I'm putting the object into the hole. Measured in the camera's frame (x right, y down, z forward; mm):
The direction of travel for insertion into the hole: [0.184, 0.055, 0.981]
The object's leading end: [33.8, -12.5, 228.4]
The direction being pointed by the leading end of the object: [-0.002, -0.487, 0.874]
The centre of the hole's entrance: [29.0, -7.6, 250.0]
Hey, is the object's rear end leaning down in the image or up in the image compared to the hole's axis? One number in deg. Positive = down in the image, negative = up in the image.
32
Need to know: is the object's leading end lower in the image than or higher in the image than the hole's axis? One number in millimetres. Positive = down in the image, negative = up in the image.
-4
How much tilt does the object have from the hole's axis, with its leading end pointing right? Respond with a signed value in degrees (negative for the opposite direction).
-9
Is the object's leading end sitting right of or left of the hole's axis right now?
right
